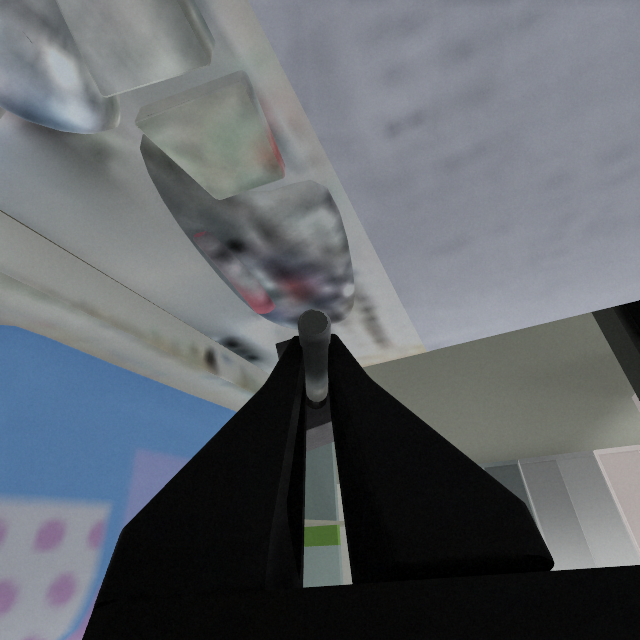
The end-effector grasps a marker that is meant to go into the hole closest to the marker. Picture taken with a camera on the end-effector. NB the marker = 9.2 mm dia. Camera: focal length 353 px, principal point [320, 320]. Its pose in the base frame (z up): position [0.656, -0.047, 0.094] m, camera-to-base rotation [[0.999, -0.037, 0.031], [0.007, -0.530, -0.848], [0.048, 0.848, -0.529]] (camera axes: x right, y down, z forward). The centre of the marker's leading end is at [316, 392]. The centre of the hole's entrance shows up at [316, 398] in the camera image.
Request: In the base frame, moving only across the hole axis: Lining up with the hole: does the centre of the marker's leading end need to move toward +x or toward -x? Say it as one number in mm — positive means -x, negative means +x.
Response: 0.3

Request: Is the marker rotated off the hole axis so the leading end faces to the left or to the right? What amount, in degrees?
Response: Right, 1°

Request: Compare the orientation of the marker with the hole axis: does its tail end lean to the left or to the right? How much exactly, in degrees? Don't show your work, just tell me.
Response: Left, 1°

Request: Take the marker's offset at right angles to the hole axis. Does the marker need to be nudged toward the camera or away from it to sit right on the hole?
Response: Away from it

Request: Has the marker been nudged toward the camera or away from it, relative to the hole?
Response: Toward it

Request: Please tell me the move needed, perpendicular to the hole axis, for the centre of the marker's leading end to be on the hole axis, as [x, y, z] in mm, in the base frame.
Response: [-0.3, 0.0, -2.5]

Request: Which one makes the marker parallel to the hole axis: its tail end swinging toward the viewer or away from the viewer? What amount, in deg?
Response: Away, 4°

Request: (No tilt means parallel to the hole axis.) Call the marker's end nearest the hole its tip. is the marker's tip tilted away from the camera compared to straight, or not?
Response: yes

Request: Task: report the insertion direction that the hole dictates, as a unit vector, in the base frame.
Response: [0.00, -1.00, 0.00]

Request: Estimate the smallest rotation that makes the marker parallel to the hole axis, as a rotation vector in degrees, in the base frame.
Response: [-4, 0, -1]

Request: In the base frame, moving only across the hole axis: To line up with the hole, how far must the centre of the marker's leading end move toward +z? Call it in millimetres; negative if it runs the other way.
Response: -2.5

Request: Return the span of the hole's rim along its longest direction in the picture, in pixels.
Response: 22 px

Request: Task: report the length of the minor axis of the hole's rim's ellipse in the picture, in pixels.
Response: 21 px

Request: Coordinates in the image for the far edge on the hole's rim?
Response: [316, 388]

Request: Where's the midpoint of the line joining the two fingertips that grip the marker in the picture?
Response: [315, 348]

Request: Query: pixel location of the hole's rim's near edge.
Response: [316, 409]

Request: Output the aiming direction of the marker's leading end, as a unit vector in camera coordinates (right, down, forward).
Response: [0.00, 0.47, 0.88]

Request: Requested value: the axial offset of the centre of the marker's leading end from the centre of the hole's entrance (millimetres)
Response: 15.3 mm

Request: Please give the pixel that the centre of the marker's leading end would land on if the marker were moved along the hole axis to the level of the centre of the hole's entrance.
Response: [316, 403]

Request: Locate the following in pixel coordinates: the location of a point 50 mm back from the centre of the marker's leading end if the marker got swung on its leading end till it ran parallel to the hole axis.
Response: [316, 334]
